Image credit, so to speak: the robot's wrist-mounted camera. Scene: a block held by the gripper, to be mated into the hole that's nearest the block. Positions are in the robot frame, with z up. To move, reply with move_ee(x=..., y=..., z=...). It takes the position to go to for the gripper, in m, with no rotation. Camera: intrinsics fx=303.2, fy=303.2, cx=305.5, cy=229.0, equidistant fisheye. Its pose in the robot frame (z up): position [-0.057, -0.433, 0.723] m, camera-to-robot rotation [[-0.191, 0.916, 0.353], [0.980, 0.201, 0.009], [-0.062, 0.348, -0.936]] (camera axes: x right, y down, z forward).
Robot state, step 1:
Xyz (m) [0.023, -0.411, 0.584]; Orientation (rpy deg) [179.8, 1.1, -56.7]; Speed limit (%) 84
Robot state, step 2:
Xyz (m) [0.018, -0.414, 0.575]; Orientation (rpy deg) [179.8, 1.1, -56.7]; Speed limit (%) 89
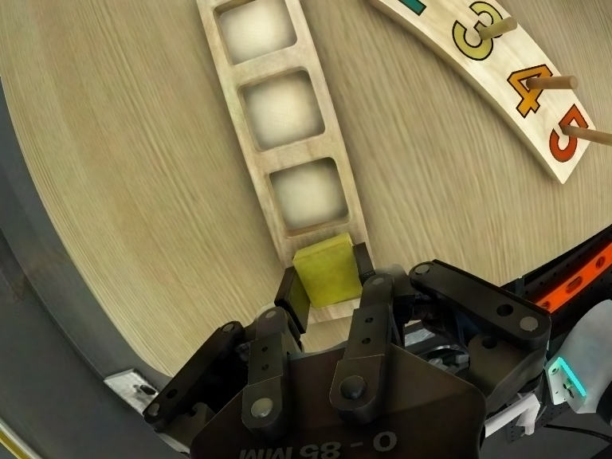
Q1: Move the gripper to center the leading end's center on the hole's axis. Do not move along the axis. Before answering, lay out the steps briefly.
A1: Now at [0.018, -0.414, 0.575]
Move by [0.011, 0.003, 0.000]
x: 0.018 + 0.011 = 0.029
y: -0.414 + 0.003 = -0.411
z: 0.575 + 0.000 = 0.575
Final answer: move_ee(x=0.029, y=-0.411, z=0.575)
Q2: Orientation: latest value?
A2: [179.8, 1.1, -56.7]
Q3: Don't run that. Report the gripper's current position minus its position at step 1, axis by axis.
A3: [-0.005, -0.003, -0.009]
